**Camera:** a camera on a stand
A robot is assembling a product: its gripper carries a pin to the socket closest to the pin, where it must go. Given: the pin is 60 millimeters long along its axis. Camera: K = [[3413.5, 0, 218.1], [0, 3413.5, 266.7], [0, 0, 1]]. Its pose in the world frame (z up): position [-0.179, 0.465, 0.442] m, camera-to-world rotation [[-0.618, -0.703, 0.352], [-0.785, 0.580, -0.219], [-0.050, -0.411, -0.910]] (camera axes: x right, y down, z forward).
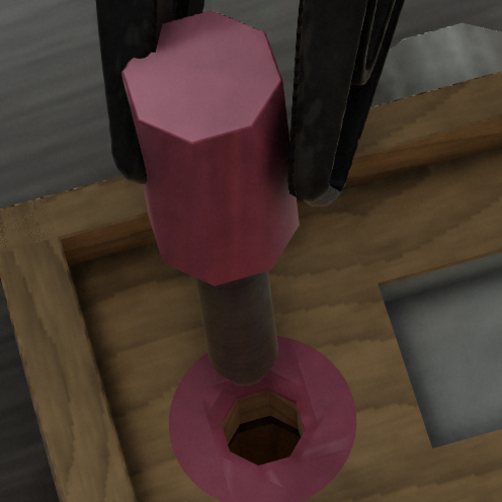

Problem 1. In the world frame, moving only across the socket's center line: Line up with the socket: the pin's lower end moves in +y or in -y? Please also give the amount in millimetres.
0.3 mm +y
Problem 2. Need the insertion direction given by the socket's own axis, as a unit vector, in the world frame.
[0.00, 0.00, -1.00]
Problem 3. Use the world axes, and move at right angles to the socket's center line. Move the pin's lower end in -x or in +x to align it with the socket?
-x
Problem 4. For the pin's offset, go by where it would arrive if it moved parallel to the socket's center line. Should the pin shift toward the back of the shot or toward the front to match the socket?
Toward the front
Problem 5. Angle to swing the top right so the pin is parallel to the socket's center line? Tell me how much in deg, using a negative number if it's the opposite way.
+1
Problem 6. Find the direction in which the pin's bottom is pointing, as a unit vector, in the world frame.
[-0.11, 0.04, -0.99]
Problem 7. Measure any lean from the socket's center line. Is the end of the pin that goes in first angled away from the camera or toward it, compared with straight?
toward
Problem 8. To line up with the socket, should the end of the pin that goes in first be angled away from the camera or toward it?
away
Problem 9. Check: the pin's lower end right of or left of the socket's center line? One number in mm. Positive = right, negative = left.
-1.3
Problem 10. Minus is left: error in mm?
-1.3 mm
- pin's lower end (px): [245, 367]
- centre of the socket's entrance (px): [262, 421]
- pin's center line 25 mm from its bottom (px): [228, 255]
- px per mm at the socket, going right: 8.5
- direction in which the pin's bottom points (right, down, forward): [0.08, 0.51, 0.86]
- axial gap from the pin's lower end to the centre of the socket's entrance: 10.8 mm
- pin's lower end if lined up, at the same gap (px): [258, 386]
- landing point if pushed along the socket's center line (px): [249, 402]
